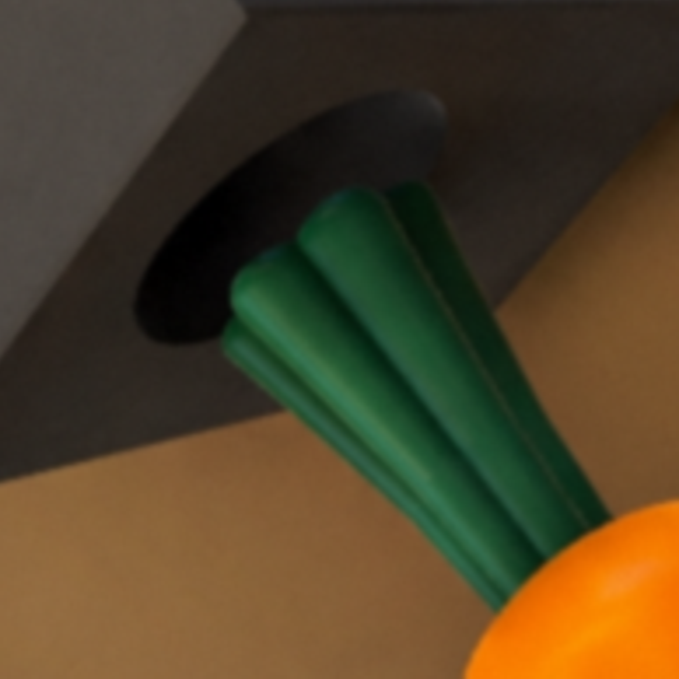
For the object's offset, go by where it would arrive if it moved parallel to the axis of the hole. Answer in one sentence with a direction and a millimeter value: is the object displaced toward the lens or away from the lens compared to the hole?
It is displaced 1.9 mm toward the lens.

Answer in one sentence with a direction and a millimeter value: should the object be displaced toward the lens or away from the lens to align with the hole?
It should be displaced 1.9 mm away from the lens.
